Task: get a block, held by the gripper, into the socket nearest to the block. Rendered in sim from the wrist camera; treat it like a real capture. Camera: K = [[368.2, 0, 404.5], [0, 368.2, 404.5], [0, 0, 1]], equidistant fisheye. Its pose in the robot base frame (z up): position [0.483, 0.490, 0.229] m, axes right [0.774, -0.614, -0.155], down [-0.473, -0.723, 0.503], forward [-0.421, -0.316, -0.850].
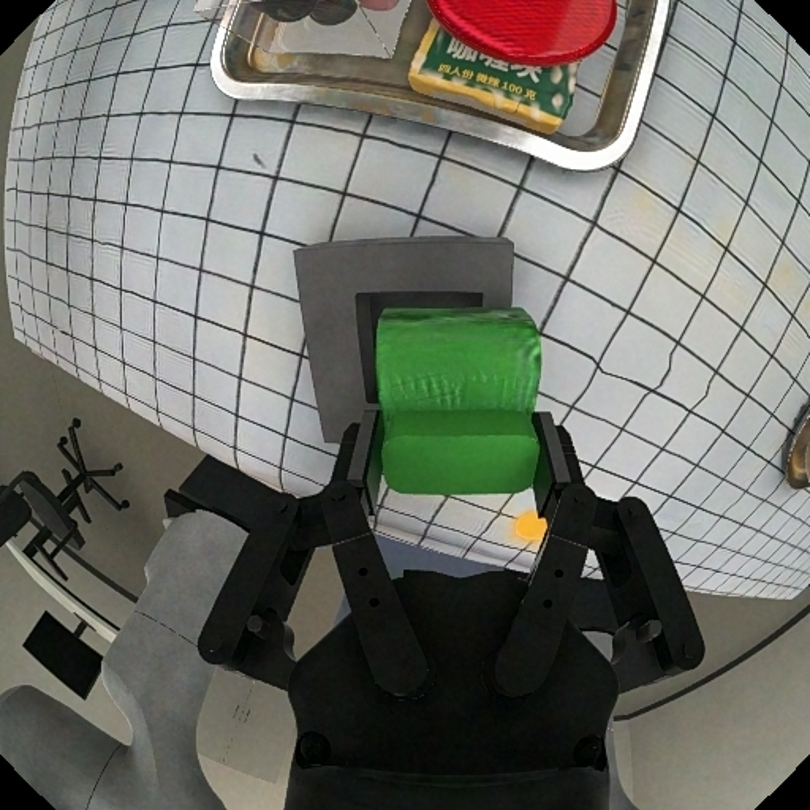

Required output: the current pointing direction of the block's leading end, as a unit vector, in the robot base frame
[-0.07, 0.02, -1.00]
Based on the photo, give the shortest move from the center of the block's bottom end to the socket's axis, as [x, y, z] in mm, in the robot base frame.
[-15.6, 10.6, 0.0]
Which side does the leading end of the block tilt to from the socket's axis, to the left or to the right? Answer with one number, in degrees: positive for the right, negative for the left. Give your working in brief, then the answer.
Leading end at x=453, y=370
50 mm back along its center line: x=457, y=426
If it were straight, that would be at x=447, y=428
The difference has a component of 9.1 px to the right
At about 2.74 px/mm, that's 9.1 / 2.74 = 3.3 mm
Its back end leans asin(3.3 / 50) = 4° that way, so its leading end points to the left
Answer: -4
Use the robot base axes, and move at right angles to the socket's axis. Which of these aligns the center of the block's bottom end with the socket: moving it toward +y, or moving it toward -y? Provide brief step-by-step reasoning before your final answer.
Move to the right ≈ -18.4 mm, along [0.69, -0.73, 0.00]
Move further from the camera ≈ 4.1 mm, along [-0.73, -0.69, 0.00]
y: -18.4 × -0.73 + 4.1 × -0.69 = 10.6 mm
Answer: +y
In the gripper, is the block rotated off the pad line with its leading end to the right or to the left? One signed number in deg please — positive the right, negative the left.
-1
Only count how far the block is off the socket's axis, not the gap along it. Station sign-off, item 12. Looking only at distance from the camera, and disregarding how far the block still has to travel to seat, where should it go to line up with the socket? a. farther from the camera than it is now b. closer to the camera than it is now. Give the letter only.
a
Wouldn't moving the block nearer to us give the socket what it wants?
No
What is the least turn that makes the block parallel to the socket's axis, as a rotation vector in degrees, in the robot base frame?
[-1, -4, 0]
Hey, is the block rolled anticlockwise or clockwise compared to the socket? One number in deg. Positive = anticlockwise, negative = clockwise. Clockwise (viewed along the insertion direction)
0
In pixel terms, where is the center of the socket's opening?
x=420, y=352
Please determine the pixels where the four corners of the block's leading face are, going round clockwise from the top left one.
x=382, y=307, x=523, y=306, x=513, y=425, x=391, y=426
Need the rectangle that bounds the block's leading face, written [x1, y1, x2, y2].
[382, 306, 523, 426]
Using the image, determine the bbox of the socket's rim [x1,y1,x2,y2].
[353, 292, 486, 407]
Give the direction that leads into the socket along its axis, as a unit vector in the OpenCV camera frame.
[0.15, -0.50, 0.85]
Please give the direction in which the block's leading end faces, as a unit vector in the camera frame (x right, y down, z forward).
[0.08, -0.49, 0.87]
